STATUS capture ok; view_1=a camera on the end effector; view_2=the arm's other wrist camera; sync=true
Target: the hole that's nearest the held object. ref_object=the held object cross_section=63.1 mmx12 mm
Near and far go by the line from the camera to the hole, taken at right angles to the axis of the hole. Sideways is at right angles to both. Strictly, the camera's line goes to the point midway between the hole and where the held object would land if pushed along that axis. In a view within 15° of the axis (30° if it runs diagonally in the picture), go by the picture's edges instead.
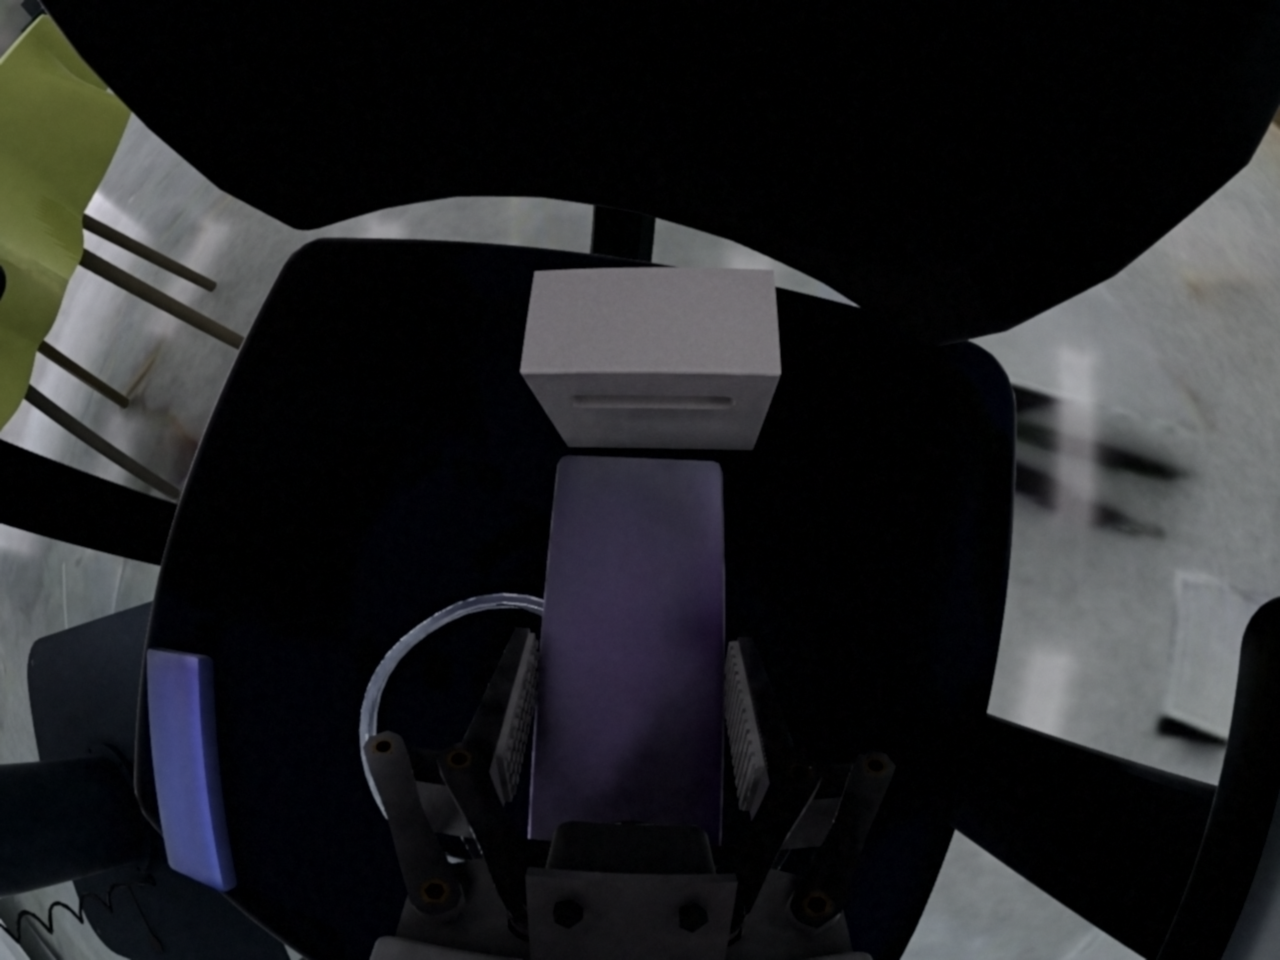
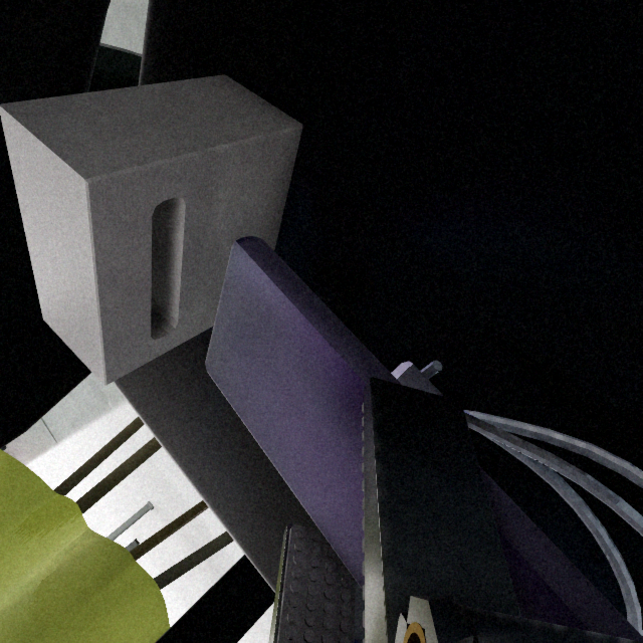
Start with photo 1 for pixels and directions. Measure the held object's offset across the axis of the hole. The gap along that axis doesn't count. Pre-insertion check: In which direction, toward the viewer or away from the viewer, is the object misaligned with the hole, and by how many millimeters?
Away from the viewer, 11.1 mm

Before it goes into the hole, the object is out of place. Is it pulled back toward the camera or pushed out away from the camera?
Pushed out

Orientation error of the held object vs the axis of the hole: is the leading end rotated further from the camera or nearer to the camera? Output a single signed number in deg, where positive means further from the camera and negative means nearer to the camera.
11

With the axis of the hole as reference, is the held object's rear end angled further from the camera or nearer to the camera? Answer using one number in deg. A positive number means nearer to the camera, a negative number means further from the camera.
11

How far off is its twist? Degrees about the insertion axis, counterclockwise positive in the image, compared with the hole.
-5

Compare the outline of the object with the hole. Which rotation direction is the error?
Clockwise

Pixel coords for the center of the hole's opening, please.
(650, 401)

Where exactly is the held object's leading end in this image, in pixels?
(640, 461)

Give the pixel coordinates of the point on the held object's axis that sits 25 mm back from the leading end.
(637, 521)

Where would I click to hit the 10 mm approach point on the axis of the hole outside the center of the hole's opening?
(649, 426)

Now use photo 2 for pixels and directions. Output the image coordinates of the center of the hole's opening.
(166, 276)

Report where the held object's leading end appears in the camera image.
(227, 304)

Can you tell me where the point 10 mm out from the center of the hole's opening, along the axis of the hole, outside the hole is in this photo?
(184, 292)

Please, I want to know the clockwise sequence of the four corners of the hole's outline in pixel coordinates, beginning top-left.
(152, 204), (186, 193), (177, 329), (150, 343)

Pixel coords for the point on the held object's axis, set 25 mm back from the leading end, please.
(265, 351)

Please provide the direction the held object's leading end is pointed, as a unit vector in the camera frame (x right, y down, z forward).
[-0.60, -0.65, 0.46]

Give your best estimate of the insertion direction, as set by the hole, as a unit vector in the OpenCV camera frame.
[-0.73, -0.59, 0.33]

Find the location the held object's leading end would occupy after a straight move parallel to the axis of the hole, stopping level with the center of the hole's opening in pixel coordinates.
(190, 273)

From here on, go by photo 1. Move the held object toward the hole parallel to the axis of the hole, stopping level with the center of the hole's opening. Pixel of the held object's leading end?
(642, 412)
